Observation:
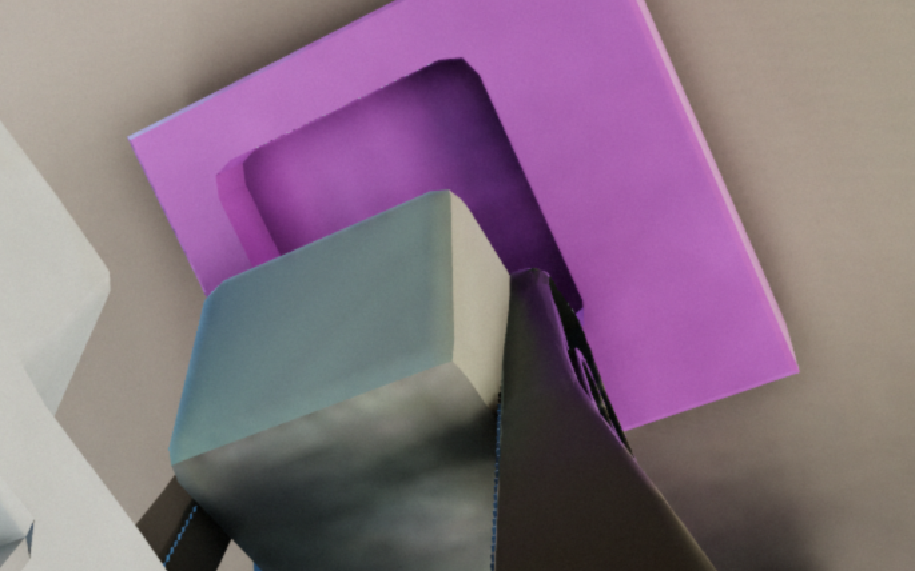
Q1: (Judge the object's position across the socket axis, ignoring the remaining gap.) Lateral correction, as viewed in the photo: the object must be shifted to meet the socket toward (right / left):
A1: Left
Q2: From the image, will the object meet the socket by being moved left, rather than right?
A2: Yes
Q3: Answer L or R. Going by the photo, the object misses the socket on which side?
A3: R
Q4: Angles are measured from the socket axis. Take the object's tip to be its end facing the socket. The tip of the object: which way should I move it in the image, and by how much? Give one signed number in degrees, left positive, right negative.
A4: -11°
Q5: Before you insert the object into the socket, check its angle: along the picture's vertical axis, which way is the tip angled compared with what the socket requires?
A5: Up
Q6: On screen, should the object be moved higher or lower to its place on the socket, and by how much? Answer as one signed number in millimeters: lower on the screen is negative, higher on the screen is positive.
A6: +9.0 mm
